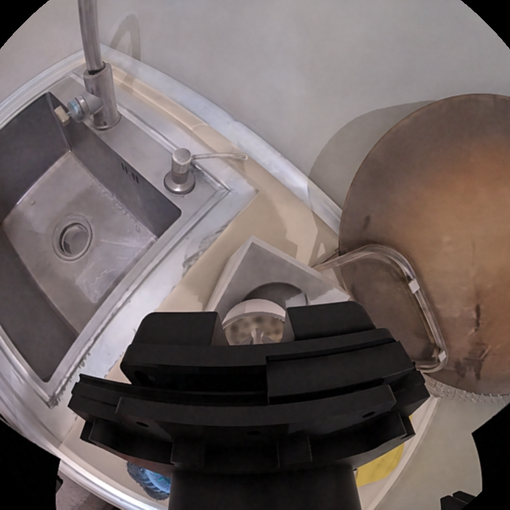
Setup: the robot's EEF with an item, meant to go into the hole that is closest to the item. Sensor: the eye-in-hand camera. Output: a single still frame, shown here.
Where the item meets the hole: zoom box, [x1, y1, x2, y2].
[160, 240, 330, 410]
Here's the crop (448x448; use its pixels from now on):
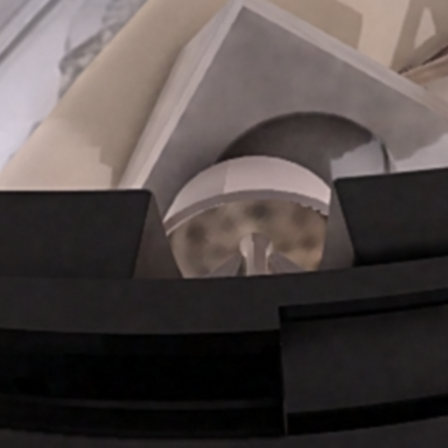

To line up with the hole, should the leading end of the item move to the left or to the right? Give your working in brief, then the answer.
Leading end at (255, 238), hole at (304, 205)
Gap along the axis ≈ 2.2 mm
Pushed straight in, it lands at (255, 234)
Its miss has a component of 51.9 px to the left
Scale that way ≈ 3.24 px/mm
Offset = 51.9 / 3.24 = 16.0 mm
Answer: Right

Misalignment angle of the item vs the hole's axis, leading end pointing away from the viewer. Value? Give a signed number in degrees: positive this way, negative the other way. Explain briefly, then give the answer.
If it were straight, the item would be seen about 32° from end-on
It's seen about 30° from end-on
Its rear end leans 32 - 30 = 2° toward the viewer, so its leading end points away from the viewer
Answer: 2

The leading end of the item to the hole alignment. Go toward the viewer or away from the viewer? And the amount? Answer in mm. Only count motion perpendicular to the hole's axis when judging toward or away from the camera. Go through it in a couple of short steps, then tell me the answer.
Leading end at (255, 238), hole at (304, 205)
Gap along the axis ≈ 2.2 mm
Pushed straight in, it lands at (255, 234)
Its miss has a component of 23.5 px away from the viewer
Scale that way ≈ 2.74 px/mm
Offset = 23.5 / 2.74 = 8.6 mm
Answer: 8.6 mm toward

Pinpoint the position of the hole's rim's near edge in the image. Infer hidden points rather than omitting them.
(294, 112)

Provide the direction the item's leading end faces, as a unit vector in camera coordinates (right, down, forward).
[-0.02, -0.19, 0.98]

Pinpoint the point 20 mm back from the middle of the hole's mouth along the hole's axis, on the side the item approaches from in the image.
(311, 239)

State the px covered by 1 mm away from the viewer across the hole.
2.8
